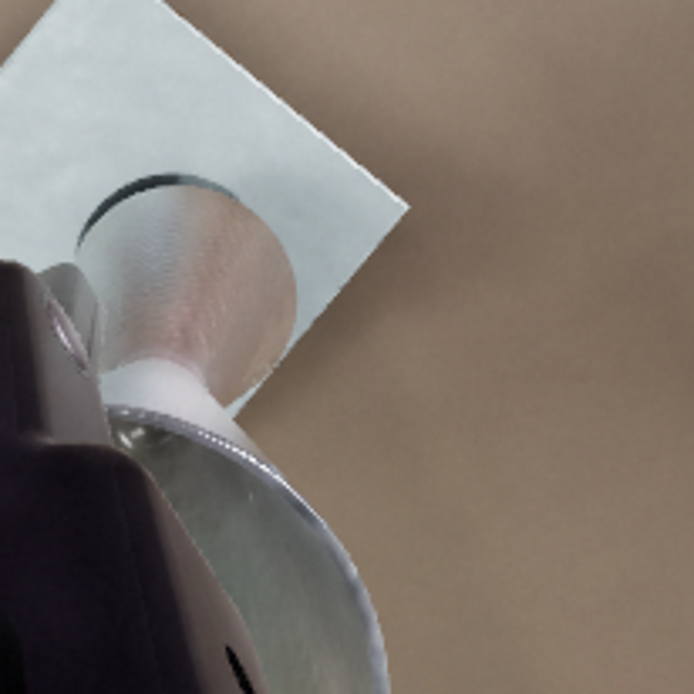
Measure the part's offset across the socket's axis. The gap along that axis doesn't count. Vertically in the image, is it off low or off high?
High
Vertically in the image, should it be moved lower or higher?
Lower
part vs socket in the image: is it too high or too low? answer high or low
high
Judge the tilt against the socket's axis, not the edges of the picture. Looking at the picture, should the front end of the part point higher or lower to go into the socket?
lower
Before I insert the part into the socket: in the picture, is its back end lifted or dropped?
Dropped
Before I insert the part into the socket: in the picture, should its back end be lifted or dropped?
Lifted
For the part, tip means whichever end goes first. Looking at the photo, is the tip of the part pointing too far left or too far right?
It's pointing too far right.
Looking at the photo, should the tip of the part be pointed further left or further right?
It should be pointed further left.
